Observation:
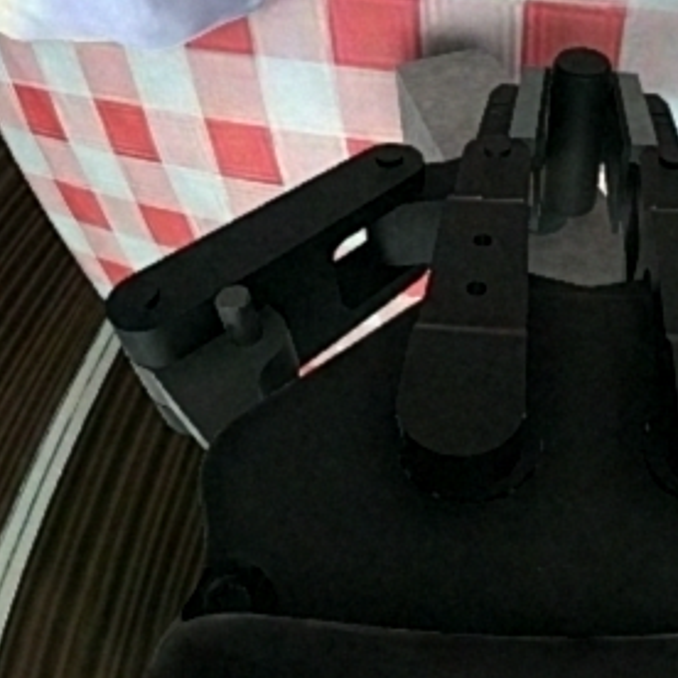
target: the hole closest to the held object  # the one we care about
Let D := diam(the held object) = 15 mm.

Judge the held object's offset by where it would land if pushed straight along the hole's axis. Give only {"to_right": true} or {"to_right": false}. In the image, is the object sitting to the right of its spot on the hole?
{"to_right": true}

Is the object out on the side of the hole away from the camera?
No

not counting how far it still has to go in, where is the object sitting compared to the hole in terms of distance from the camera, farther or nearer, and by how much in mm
nearer, 4 mm

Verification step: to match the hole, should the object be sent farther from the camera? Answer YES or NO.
YES
